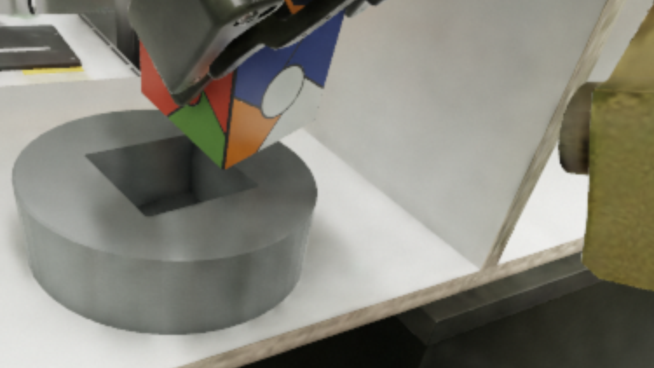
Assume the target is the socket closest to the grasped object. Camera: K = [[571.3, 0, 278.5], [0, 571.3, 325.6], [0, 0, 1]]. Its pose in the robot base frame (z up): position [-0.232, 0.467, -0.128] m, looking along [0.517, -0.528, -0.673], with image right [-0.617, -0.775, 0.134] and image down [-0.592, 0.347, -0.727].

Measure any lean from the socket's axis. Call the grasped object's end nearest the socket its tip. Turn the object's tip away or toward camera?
toward
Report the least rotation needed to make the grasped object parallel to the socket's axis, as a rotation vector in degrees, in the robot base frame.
[9, 15, 0]
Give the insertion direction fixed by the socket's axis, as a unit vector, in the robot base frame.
[0.00, 0.00, -1.00]
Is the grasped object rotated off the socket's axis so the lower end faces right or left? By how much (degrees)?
1 degree left
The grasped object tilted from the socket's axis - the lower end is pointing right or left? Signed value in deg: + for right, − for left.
-1
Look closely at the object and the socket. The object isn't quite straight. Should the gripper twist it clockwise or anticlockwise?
clockwise
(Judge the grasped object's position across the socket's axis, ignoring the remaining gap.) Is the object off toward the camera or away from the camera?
away from the camera
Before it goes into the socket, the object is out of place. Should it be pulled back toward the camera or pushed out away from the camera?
Pulled back
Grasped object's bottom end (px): (229, 107)
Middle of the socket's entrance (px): (172, 170)
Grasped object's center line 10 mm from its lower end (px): (231, 89)
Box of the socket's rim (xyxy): [83, 133, 260, 217]
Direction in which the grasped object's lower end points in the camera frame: [-0.17, 0.49, 0.86]
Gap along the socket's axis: 25.8 mm
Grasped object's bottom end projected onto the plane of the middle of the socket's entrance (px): (225, 159)
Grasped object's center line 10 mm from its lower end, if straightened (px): (231, 85)
